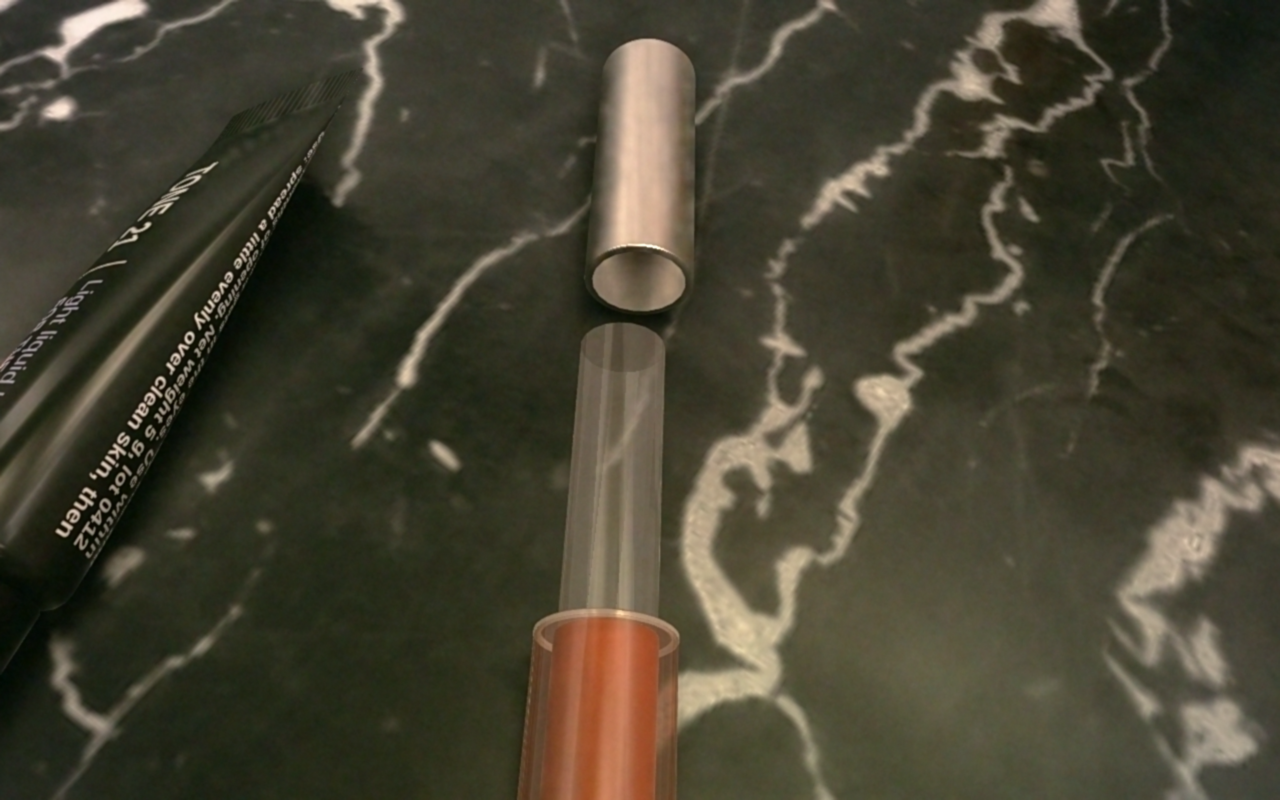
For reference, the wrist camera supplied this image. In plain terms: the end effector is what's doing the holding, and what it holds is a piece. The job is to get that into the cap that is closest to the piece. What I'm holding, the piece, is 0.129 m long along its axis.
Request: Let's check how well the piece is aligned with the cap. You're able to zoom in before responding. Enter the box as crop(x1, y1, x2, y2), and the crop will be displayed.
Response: crop(410, 170, 880, 640)
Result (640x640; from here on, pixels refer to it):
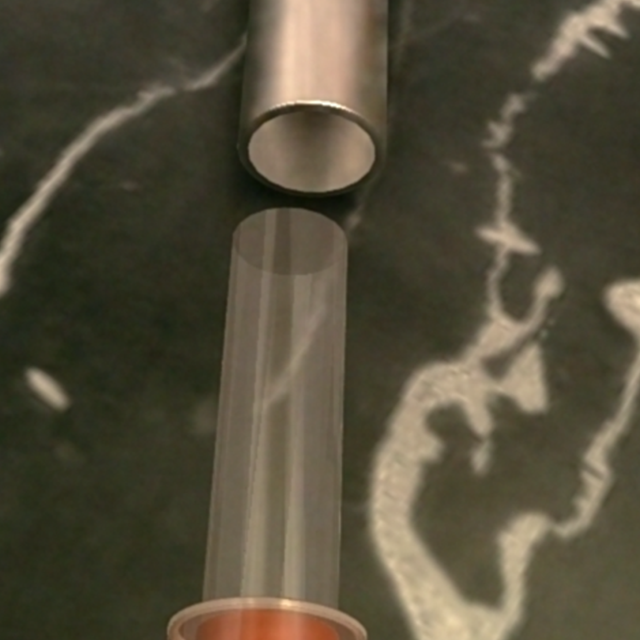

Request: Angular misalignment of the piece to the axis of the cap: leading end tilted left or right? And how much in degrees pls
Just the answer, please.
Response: 0°

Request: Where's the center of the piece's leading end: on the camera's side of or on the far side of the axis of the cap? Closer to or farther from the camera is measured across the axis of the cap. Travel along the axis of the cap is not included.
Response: far side

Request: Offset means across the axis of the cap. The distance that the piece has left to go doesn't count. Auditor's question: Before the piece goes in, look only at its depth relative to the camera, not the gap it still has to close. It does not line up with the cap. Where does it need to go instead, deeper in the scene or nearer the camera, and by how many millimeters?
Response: Nearer the camera, 1.9 mm

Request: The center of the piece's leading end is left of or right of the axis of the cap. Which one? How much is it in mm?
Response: left, 1.6 mm
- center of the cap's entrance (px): (311, 153)
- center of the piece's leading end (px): (289, 242)
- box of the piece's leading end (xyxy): [233, 207, 347, 275]
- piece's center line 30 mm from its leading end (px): (271, 549)
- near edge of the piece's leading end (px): (291, 207)
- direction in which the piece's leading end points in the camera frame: [0.04, -0.84, 0.54]
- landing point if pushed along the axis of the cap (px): (294, 165)
